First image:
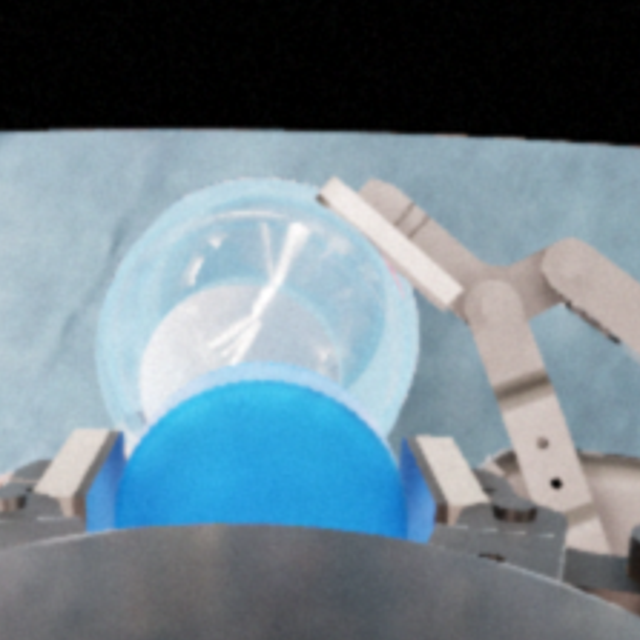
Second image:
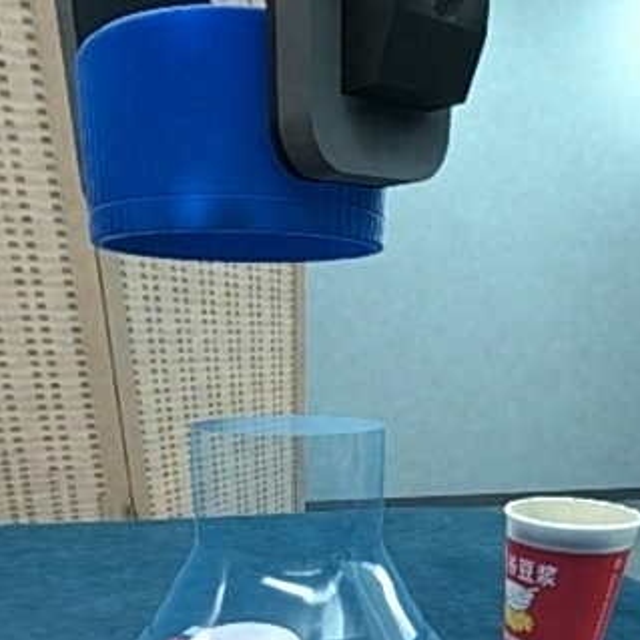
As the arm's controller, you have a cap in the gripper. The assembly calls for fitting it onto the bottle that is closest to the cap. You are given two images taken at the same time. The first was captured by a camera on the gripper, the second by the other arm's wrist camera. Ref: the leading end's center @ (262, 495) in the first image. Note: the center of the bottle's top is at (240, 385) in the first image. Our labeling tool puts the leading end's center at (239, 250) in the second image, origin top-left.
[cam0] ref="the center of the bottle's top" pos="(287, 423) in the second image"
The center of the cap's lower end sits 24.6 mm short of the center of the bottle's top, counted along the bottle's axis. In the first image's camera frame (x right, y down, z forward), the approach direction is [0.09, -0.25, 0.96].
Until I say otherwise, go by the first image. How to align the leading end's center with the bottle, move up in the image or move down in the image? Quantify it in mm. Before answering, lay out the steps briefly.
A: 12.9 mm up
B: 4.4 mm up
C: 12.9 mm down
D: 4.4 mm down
Leading end at (262, 495), bottle at (240, 385)
Gap along the axis ≈ 24.6 mm
Pushed straight on, it lands at (267, 461)
Its miss has a component of 75.7 px down in the image
Scale that way ≈ 5.88 px/mm
Offset = 75.7 / 5.88 = 12.9 mm
Final answer: A

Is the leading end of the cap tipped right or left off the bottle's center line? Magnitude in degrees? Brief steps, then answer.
Leading end at (262, 495)
10 mm back along its center line: (261, 511)
If it were straight, that would be at (259, 512)
The difference has a component of 1.7 px right
At about 7.08 px/mm, that's 1.7 / 7.08 = 0.2 mm
Its rear end leans asin(0.2 / 10) = 1° that way, so its leading end points left
Final answer: Left, 1°

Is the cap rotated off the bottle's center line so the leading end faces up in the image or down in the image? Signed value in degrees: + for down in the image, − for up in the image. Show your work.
Leading end at (262, 495)
10 mm back along its center line: (261, 511)
If it were straight, that would be at (259, 512)
The difference has a component of 0.3 px up in the image
At about 6.84 px/mm, that's 0.3 / 6.84 = 0.0 mm
Its rear end leans asin(0.0 / 10) = 0° that way
Final answer: 0

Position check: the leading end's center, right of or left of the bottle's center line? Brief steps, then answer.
Leading end at (262, 495), bottle at (240, 385)
Gap along the axis ≈ 24.6 mm
Pushed straight on, it lands at (267, 461)
Its miss has a component of 28.1 px right
Scale that way ≈ 6.0 px/mm
Offset = 28.1 / 6.0 = 4.7 mm
Final answer: Right
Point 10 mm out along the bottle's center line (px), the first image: (237, 394)
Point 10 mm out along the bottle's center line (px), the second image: (287, 360)
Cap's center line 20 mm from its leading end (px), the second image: (236, 70)
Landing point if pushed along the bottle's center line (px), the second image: (245, 431)
